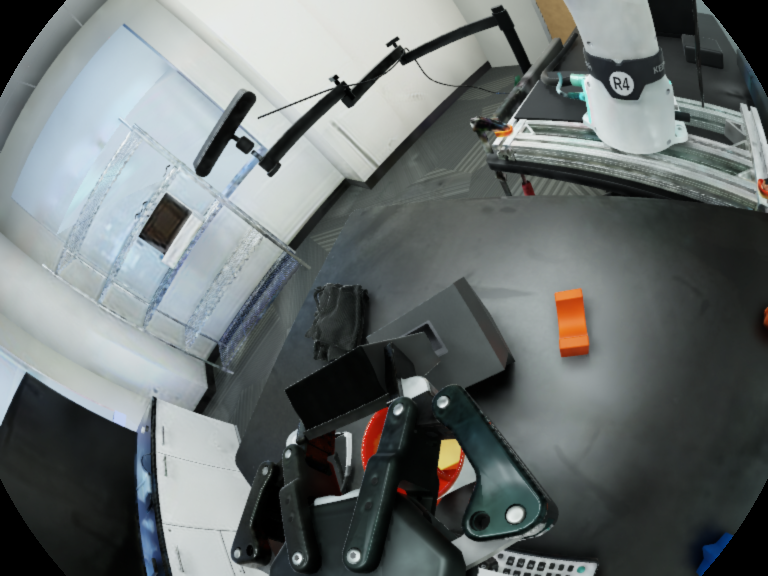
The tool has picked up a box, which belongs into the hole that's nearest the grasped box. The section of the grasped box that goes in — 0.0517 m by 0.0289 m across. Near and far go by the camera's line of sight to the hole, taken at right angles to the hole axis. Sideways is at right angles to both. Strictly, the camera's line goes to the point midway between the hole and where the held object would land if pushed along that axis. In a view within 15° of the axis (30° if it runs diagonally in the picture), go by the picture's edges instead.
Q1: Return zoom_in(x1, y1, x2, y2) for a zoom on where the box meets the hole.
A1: zoom_in(270, 280, 490, 500)
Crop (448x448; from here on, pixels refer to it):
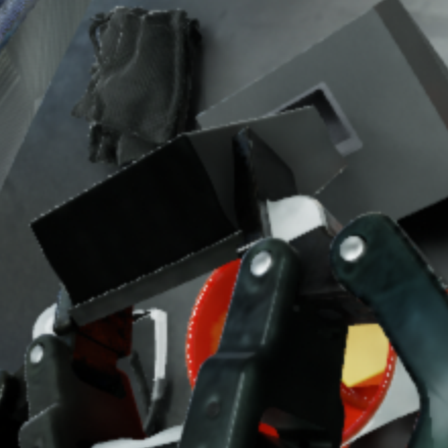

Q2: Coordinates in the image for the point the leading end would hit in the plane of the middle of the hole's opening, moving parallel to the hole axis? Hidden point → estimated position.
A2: (297, 146)

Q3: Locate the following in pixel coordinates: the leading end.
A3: (279, 163)

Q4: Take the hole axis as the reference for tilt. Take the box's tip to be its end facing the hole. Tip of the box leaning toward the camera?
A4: No

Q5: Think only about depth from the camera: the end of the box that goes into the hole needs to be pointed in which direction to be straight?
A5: Toward the camera

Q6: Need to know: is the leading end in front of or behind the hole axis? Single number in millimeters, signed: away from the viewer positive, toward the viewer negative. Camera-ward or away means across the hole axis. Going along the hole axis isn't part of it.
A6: -0.5

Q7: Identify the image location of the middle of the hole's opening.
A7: (291, 142)

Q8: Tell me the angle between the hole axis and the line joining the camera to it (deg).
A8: 31°

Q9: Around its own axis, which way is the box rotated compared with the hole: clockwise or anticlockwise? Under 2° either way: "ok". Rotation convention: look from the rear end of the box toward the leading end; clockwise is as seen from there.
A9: ok

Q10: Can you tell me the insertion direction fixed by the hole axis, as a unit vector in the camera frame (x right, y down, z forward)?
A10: [0.46, -0.16, 0.87]

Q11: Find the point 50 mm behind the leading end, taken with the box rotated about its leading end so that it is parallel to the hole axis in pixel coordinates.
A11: (222, 216)

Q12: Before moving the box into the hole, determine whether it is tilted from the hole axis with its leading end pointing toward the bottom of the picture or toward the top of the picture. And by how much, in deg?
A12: Down, 5°

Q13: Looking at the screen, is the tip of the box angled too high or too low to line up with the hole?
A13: Too low

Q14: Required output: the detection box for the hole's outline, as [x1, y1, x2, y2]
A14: [231, 87, 356, 191]
